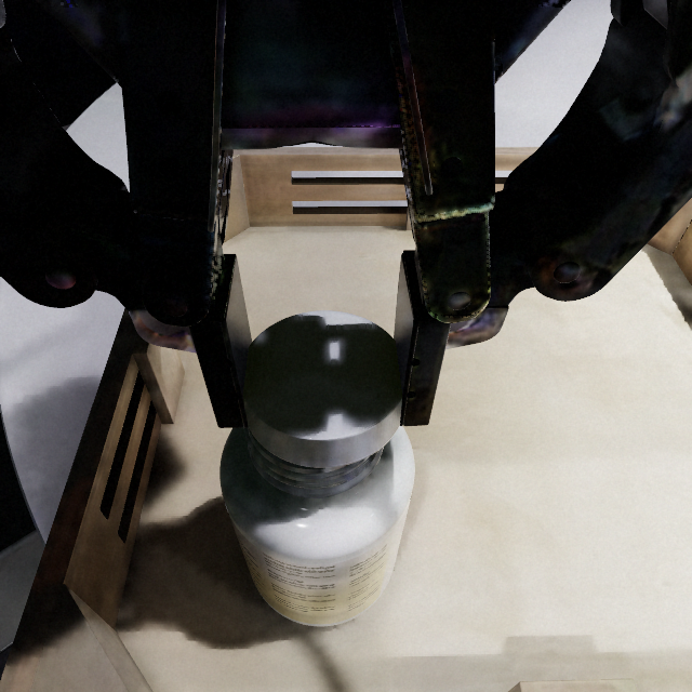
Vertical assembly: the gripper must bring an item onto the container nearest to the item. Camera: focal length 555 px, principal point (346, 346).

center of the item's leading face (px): (324, 397)
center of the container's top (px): (315, 409)
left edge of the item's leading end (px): (243, 401)
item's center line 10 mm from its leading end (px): (323, 371)
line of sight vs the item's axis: 37°
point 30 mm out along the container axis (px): (311, 328)
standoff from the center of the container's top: 4.6 mm
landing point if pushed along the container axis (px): (324, 408)
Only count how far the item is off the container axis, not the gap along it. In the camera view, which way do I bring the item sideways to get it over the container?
To the left
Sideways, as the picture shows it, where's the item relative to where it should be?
Too far right
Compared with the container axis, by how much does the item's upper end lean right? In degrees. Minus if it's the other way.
0
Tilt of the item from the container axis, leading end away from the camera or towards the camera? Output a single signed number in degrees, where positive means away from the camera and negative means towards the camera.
-1
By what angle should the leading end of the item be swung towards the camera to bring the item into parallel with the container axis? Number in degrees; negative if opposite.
-1
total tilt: 1°
